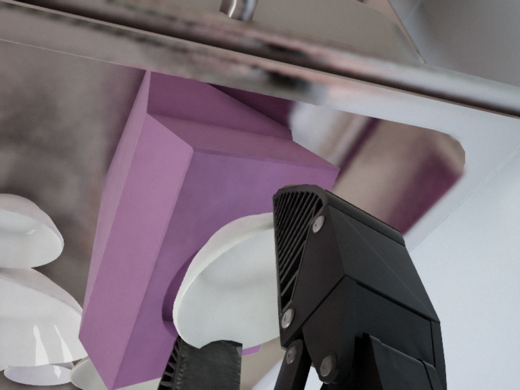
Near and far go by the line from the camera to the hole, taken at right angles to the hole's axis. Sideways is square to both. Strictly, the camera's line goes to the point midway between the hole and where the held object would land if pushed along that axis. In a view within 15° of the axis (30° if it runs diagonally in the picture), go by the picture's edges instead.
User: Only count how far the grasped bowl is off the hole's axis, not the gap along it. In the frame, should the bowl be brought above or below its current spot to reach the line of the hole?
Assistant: Below
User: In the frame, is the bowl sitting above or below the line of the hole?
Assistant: Above
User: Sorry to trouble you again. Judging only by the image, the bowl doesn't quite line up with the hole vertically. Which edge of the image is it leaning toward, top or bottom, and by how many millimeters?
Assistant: Top, 18.9 mm
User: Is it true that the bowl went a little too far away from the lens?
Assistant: No
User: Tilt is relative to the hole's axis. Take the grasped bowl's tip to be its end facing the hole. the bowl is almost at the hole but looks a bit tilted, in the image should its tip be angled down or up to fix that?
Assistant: its tip should be angled down.
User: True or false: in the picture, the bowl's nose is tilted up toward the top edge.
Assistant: True
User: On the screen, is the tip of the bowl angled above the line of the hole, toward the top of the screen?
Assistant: Yes
